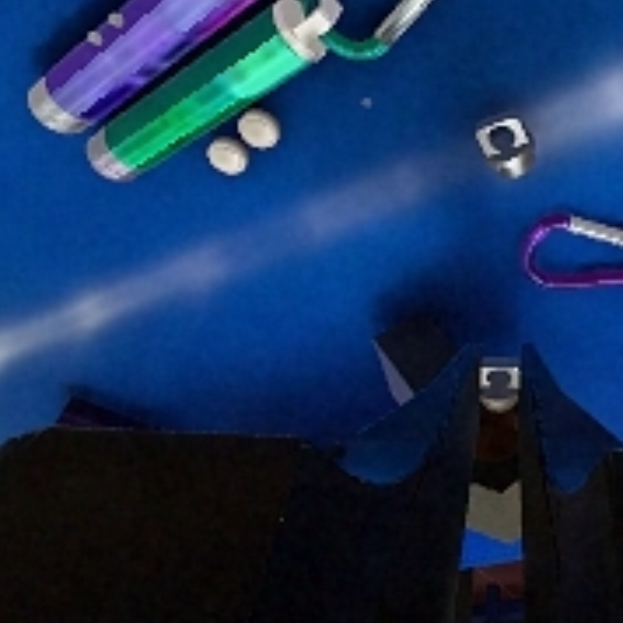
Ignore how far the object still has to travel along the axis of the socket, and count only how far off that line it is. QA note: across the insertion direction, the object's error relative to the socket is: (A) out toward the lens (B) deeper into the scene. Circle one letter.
B
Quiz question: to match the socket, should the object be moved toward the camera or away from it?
Toward it
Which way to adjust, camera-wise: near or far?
Near.
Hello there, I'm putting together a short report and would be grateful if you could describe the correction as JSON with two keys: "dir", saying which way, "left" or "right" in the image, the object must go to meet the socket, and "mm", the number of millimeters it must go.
{"dir": "left", "mm": 2.8}
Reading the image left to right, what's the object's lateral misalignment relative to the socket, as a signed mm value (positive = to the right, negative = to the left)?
+2.8 mm
